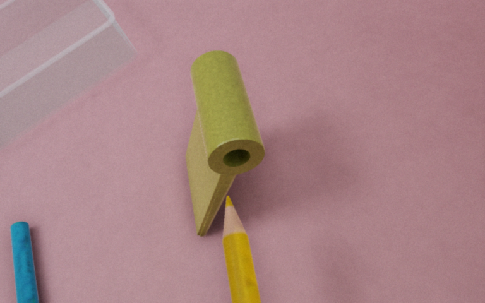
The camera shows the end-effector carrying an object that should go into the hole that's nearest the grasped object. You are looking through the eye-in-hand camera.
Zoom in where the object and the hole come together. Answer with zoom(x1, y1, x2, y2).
zoom(140, 133, 310, 303)
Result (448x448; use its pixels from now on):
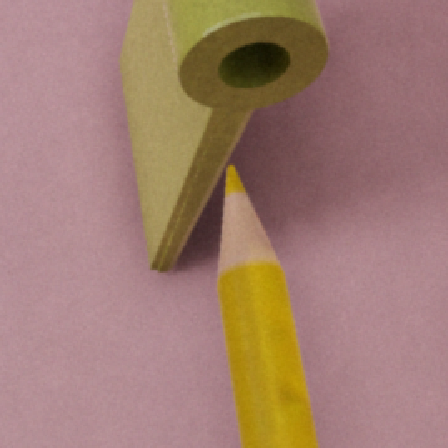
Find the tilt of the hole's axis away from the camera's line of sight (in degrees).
54.1 deg
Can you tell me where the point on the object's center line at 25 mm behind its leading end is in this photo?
(270, 389)
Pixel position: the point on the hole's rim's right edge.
(291, 57)
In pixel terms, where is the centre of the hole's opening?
(254, 65)
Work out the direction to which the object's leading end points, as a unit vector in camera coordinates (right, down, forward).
[-0.18, -0.82, 0.54]
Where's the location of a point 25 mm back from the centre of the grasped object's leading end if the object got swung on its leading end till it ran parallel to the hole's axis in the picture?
(277, 382)
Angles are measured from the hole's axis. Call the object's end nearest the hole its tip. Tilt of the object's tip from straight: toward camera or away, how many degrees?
Toward, 4.0°
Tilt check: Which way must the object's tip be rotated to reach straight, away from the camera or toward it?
The tip must be rotated 4.0° away from the camera.
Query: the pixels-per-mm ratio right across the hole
8.8
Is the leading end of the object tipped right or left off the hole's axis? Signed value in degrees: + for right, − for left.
+2.0
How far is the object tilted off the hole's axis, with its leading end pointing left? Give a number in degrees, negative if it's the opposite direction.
-2.0
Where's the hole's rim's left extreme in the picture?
(217, 74)
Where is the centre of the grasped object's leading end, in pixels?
(230, 166)
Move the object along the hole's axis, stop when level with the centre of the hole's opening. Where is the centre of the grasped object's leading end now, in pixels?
(217, 104)
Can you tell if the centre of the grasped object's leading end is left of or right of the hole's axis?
Left
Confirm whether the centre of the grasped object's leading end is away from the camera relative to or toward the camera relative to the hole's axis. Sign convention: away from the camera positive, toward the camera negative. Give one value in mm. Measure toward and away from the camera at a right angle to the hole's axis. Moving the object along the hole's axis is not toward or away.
+5.9
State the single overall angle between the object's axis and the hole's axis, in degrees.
4.4 deg
